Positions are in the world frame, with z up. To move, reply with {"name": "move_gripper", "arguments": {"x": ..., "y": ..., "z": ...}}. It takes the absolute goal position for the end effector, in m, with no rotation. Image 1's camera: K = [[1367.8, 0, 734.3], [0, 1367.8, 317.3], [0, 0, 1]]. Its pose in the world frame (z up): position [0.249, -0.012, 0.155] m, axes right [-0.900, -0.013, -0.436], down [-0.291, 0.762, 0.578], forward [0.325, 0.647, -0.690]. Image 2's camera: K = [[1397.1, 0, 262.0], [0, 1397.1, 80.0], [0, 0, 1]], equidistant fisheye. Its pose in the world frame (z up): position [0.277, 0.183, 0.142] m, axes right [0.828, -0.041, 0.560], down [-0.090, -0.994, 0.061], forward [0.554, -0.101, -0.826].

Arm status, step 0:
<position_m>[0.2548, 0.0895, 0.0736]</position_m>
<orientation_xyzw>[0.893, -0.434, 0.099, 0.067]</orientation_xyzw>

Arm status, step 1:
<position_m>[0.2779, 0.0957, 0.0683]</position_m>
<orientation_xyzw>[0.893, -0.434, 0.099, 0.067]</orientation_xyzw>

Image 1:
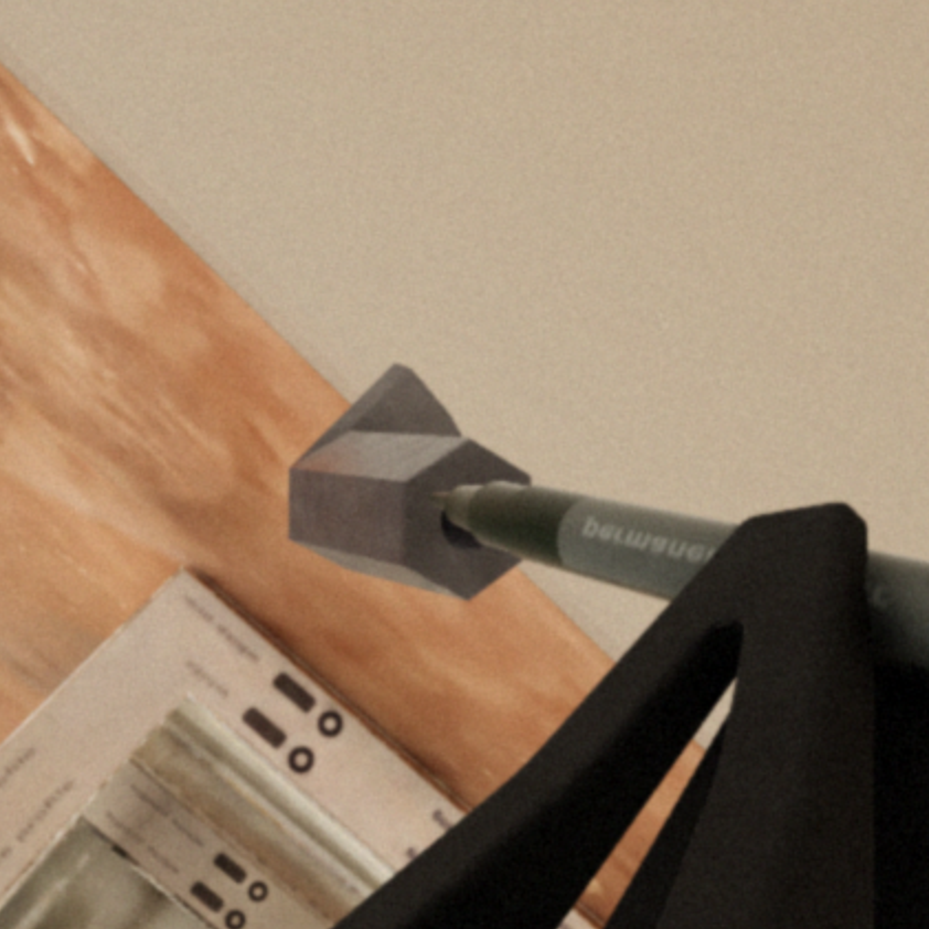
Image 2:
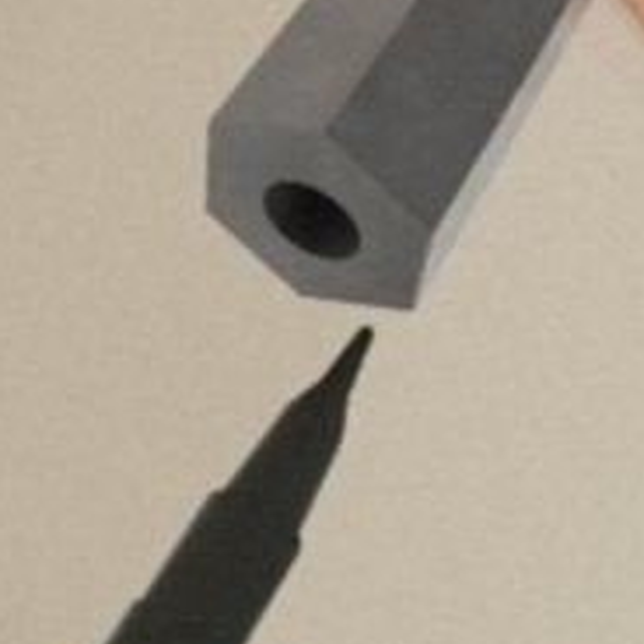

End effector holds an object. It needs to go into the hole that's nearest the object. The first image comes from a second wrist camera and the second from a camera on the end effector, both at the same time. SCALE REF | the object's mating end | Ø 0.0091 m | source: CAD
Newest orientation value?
[0.893, -0.434, 0.099, 0.067]
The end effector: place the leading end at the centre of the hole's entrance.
{"name": "move_gripper", "arguments": {"x": 0.2753, "y": 0.1049, "z": 0.0630}}
